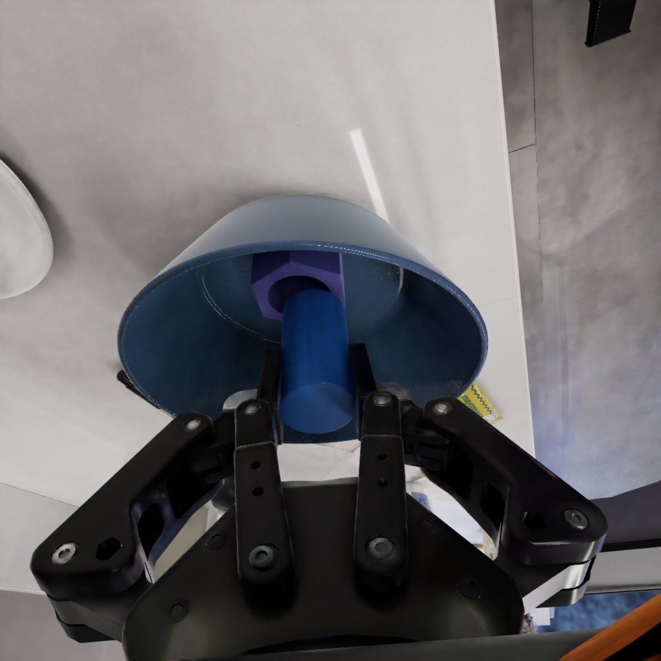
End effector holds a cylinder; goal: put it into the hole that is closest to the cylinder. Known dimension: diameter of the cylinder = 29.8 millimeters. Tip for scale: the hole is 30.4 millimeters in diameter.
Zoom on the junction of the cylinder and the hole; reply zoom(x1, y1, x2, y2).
zoom(150, 260, 440, 550)
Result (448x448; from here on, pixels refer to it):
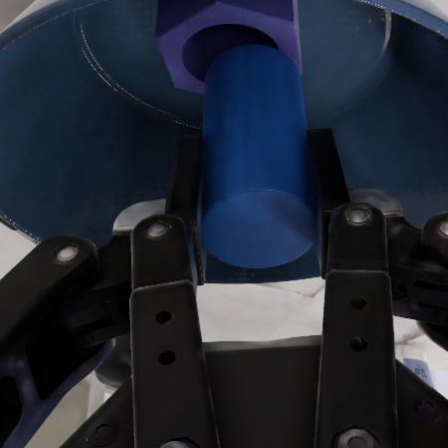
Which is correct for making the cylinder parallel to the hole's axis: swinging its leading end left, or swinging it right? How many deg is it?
1° right
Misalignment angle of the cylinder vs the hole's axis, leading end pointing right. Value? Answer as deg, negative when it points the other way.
-1
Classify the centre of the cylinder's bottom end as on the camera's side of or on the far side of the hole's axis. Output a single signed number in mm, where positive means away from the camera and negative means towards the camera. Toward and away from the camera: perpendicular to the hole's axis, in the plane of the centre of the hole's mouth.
+5
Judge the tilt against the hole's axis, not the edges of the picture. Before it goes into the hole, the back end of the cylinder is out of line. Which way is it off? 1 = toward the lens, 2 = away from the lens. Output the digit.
1
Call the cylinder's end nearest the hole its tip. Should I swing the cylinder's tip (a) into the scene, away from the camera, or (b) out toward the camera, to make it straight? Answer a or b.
b
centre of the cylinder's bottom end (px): (252, 83)
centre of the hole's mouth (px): (231, 57)
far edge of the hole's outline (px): (231, 88)
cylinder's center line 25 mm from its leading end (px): (255, 137)
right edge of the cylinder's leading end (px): (300, 82)
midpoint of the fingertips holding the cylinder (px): (256, 162)
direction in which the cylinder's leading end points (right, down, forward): [-0.06, -0.64, 0.77]
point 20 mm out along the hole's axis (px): (230, 110)
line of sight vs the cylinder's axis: 38°
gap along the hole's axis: 6 mm
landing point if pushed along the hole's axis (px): (252, 68)
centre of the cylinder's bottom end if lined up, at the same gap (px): (231, 72)
